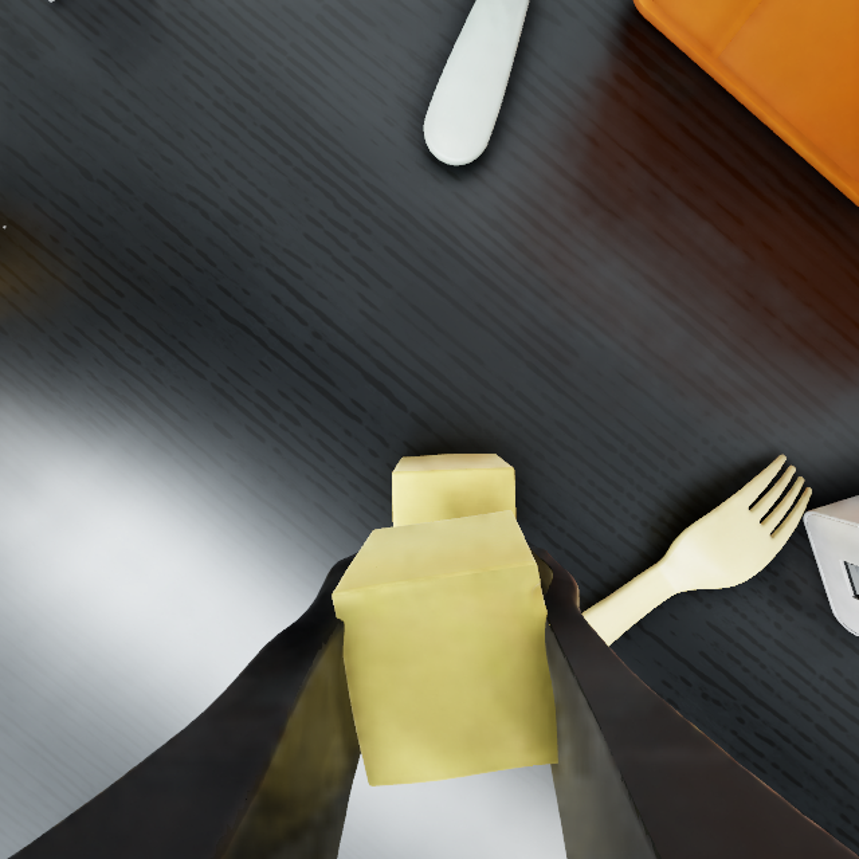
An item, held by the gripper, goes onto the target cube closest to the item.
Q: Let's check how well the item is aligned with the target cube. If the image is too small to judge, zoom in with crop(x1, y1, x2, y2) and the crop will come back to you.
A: crop(250, 340, 650, 740)
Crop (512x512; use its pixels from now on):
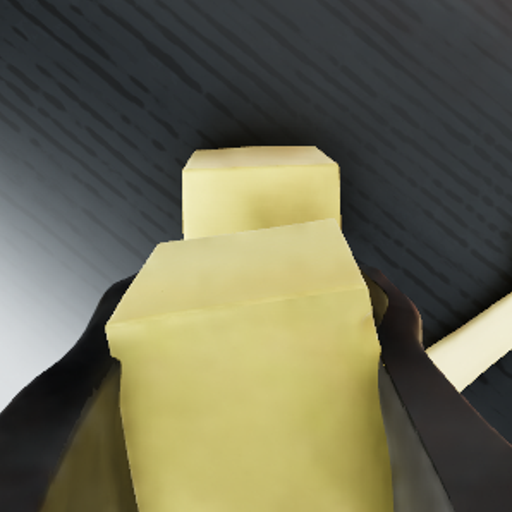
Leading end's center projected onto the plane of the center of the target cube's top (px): (260, 282)
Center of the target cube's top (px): (262, 244)
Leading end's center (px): (261, 316)
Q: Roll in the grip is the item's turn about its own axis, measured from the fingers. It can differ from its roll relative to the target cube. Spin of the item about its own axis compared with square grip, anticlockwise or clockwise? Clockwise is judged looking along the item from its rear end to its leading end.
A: Anticlockwise
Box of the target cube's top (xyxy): [180, 164, 343, 322]
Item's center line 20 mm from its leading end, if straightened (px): (264, 373)
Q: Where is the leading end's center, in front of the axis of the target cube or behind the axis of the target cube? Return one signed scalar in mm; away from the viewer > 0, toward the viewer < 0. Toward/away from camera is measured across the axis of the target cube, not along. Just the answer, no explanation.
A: 8.4
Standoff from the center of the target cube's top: 16.9 mm
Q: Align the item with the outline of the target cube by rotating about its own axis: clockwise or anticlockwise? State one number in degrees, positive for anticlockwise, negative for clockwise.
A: -7.7
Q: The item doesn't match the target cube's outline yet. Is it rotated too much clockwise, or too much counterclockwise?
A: It's rotated too much counterclockwise.
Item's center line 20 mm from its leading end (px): (261, 373)
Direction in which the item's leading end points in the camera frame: [0.06, -0.07, 1.00]
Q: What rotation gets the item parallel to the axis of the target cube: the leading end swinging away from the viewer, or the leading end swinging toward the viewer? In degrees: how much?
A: Away, 0.1°
